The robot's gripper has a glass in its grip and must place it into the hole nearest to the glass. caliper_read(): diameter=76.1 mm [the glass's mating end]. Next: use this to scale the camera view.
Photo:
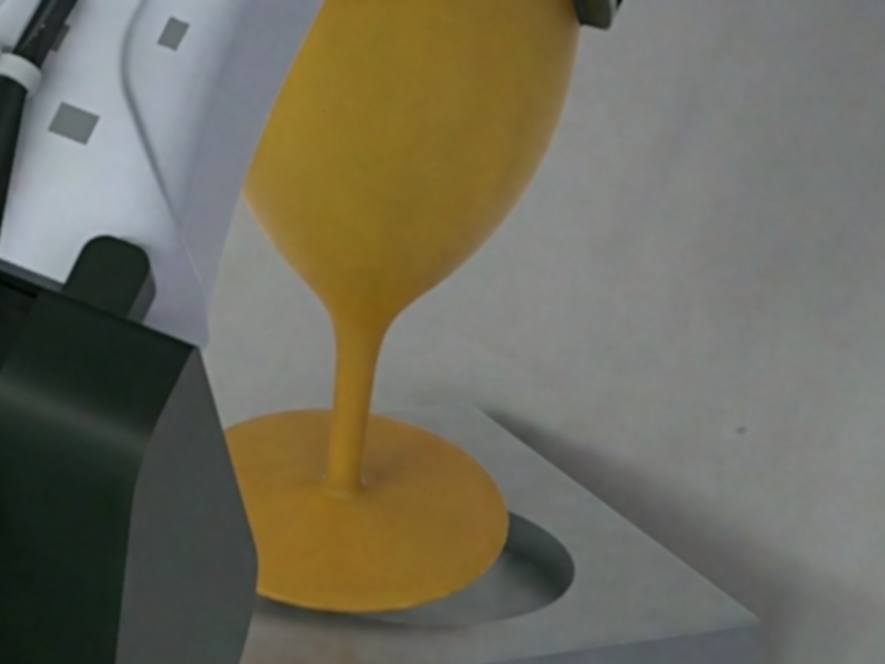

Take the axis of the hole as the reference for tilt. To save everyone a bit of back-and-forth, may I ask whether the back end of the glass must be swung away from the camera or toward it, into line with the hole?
Away

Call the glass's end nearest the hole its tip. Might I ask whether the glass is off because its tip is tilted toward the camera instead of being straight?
No

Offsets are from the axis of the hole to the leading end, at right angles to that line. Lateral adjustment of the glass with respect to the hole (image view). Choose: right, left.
Right

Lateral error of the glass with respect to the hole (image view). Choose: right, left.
Left

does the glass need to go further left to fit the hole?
no

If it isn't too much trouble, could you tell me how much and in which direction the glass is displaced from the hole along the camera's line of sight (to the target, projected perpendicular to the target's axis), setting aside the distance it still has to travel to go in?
6 mm toward the camera

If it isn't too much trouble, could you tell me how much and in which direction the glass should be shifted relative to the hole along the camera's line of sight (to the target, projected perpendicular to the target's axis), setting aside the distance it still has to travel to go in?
6 mm away from the camera

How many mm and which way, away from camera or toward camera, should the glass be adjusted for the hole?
6 mm away from the camera.
